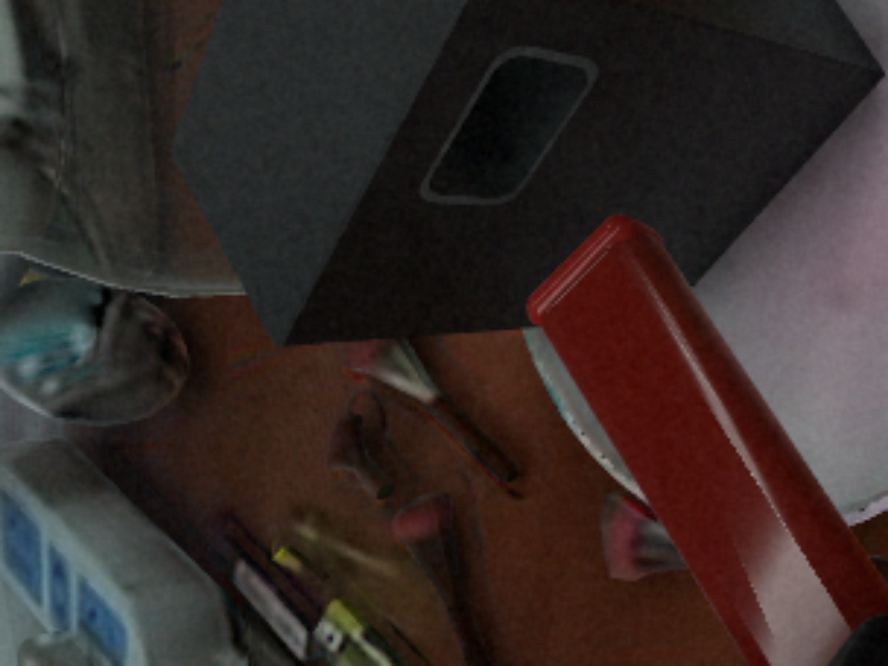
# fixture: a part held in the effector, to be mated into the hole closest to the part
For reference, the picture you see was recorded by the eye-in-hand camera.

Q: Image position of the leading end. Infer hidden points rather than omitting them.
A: (585, 262)

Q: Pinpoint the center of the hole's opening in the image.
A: (508, 133)

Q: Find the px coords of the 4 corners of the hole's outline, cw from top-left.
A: (504, 51), (597, 70), (510, 199), (421, 194)

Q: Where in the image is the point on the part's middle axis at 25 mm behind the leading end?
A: (691, 428)

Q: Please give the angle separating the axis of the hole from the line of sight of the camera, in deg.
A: 56

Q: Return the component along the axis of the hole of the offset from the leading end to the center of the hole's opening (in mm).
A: 19

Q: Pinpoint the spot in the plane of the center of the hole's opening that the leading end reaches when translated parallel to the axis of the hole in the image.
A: (510, 138)

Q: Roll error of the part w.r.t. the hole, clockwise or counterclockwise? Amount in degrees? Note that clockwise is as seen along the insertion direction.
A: 16 deg clockwise

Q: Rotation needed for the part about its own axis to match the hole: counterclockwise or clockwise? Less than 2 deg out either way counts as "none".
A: counterclockwise

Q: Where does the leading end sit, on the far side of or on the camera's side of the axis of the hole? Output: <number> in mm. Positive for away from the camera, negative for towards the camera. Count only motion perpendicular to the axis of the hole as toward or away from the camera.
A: 1

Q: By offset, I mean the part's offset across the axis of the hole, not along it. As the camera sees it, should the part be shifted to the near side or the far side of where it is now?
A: the near side

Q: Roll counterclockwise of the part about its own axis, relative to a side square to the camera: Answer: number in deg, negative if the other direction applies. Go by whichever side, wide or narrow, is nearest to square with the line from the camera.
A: 21
